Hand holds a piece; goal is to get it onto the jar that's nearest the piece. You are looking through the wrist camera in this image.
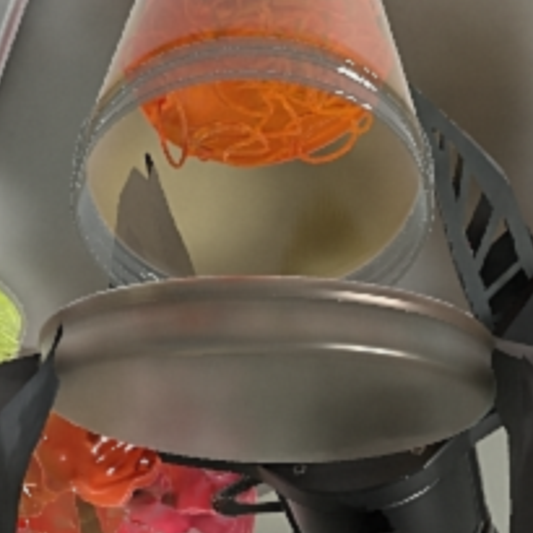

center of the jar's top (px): (250, 229)
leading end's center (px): (266, 373)
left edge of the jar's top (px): (70, 221)
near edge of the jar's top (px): (252, 71)
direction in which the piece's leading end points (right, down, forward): [0.09, -0.76, 0.64]
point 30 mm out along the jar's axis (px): (245, 341)
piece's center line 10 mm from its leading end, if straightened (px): (264, 420)
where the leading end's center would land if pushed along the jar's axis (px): (269, 232)
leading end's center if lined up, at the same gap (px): (243, 369)

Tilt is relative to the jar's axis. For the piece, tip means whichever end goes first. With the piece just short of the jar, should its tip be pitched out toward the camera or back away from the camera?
Back away from the camera
